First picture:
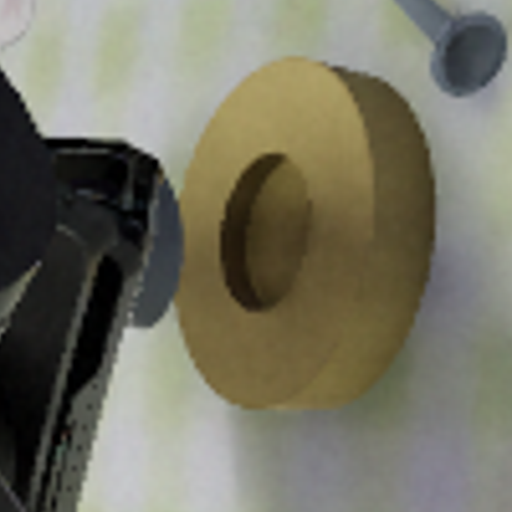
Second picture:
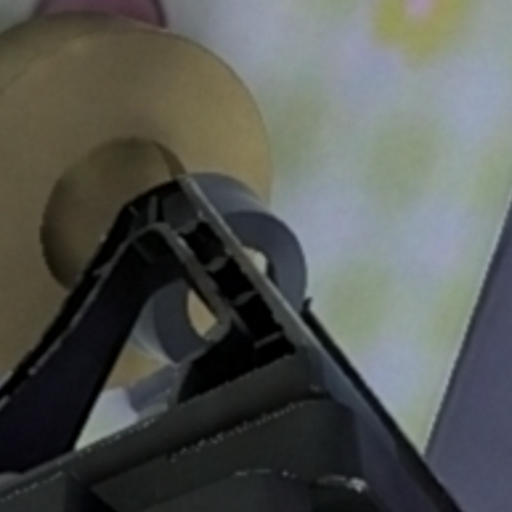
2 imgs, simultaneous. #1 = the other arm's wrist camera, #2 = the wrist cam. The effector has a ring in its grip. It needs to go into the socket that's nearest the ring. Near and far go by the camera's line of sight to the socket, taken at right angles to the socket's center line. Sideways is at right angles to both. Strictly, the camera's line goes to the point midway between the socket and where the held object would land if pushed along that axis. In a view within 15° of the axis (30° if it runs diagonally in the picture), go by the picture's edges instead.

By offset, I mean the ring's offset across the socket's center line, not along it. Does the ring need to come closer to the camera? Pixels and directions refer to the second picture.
No.
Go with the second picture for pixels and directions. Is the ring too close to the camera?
Yes.
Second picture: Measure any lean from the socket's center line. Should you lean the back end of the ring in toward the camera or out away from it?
away
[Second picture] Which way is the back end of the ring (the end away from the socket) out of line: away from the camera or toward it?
Toward it
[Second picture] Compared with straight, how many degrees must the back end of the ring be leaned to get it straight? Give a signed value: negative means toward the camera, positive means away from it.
+7°
